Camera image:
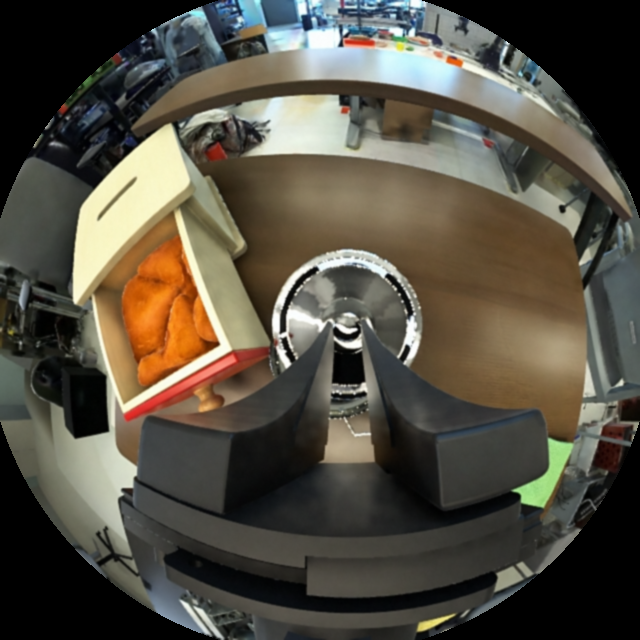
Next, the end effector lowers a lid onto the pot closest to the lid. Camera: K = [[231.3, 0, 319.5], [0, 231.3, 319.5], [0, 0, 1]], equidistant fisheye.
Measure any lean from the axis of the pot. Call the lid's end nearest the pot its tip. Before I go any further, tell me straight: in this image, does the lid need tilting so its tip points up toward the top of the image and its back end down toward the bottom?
No
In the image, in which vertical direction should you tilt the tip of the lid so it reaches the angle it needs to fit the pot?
Down
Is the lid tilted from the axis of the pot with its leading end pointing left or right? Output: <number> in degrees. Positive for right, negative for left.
+2
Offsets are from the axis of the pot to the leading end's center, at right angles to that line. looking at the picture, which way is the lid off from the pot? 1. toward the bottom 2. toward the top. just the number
2
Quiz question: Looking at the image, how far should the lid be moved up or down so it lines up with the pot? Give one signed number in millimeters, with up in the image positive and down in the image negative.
-16 mm
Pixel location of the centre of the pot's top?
(334, 352)
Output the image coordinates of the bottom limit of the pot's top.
(334, 419)
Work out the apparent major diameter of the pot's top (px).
132
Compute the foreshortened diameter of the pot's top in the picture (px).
131
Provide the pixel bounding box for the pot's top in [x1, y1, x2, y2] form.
[269, 287, 401, 419]
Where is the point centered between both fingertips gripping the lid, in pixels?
(345, 323)
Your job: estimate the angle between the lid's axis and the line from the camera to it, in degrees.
5
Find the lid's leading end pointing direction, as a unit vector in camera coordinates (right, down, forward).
[0.13, -0.05, 0.99]
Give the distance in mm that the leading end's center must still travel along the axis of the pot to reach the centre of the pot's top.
Unclear when looking along the axis: probably 10 to 28 mm. A side view would settle it.
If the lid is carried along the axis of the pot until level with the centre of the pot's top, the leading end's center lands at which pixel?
(346, 331)
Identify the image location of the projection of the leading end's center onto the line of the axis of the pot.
(333, 351)
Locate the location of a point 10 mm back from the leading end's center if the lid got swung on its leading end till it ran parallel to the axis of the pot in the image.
(347, 324)
